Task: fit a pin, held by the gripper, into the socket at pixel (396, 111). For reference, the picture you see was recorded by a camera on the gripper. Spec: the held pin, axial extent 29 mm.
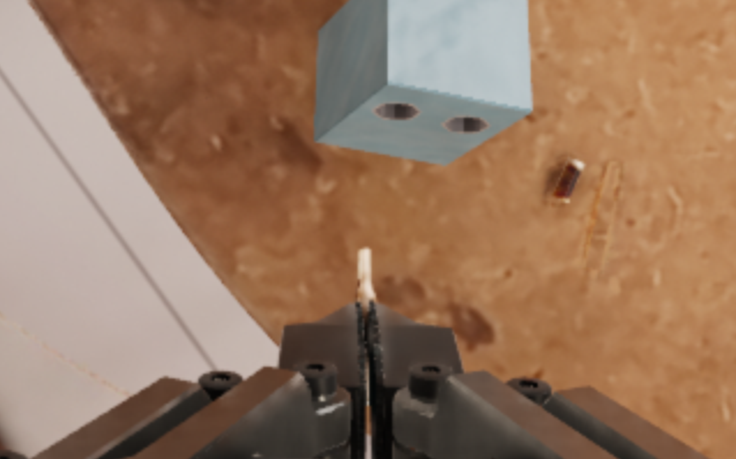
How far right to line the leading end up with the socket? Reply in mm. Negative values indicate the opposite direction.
6
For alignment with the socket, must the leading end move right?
Yes
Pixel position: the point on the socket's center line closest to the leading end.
(395, 253)
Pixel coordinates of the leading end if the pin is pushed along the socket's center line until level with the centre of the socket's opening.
(367, 107)
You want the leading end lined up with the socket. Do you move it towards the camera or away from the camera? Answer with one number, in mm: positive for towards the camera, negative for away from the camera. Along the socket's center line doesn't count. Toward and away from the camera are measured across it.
-2
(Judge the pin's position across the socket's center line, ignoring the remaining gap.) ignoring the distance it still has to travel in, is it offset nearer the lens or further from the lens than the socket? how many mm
nearer the lens, 2 mm
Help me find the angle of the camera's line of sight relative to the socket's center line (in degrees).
68
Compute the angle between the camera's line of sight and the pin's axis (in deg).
76
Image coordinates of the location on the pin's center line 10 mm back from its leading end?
(364, 301)
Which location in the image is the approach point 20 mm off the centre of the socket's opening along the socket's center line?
(395, 204)
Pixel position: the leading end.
(365, 249)
